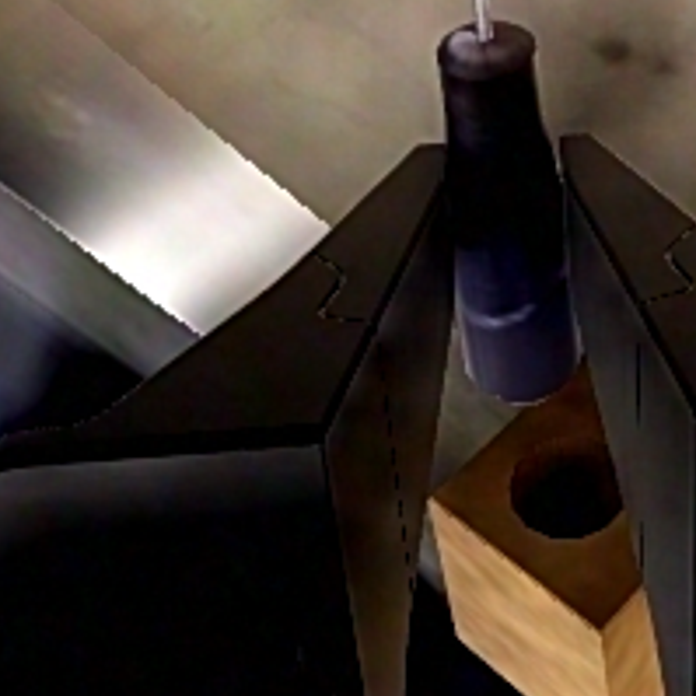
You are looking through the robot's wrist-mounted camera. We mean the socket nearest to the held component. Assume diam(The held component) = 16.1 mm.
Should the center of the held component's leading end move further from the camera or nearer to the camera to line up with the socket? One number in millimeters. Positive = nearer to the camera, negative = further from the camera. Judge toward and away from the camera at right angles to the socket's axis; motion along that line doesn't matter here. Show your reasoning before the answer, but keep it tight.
Leading end at [525, 378], socket at [569, 485]
Gap along the axis ≈ 17.6 mm
Pushed straight in, it lands at [537, 460]
Its miss has a component of 29.6 px further from the camera
Scale that way ≈ 5.99 px/mm
Offset = 29.6 / 5.99 = 4.9 mm
Answer: +4.9
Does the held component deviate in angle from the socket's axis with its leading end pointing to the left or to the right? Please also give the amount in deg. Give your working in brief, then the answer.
Leading end at [525, 378]
50 mm back along its center line: [492, 88]
If it were straight, that would be at [485, 97]
The difference has a component of 7.3 px to the right
At about 8.42 px/mm, that's 7.3 / 8.42 = 0.9 mm
Its rear end leans asin(0.9 / 50) = 1° that way, so its leading end points to the left
Answer: left, 1 deg
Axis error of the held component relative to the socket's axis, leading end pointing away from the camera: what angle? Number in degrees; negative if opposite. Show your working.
If it were straight, the held component would be seen about 40° from end-on
It's seen about 42° from end-on
Its rear end leans 42 - 40 = 2° further from the camera, so its leading end points nearer to the camera
Answer: -2
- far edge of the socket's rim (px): [562, 435]
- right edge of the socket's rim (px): [629, 476]
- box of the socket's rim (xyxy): [509, 435, 628, 538]
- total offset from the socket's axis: 6.4 mm
